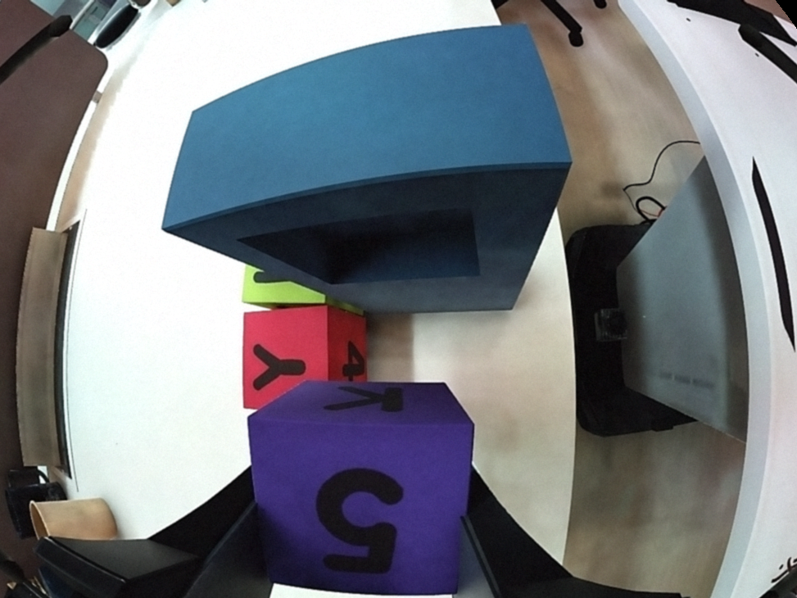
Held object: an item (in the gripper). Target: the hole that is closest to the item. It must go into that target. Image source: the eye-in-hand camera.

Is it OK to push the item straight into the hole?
Not yet. Tilt the item's tail end 7° toward the camera, pivoting on its leading end. Turn it 15° counterclockwise, as seen from its tail end. Move the item 2.3 mm right and 11.2 mm toward the camera. Then slide it straight in.
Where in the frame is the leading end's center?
[367, 397]
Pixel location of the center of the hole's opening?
[377, 258]
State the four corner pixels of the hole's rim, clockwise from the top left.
[234, 239], [470, 207], [480, 275], [331, 284]
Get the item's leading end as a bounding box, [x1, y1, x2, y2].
[245, 379, 475, 423]
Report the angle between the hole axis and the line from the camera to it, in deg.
73
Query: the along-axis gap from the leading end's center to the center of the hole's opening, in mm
36.5
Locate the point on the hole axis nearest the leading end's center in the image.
[376, 402]
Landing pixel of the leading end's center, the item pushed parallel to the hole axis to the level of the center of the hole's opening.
[368, 269]
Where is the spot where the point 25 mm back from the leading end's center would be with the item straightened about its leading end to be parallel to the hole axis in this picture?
[367, 481]
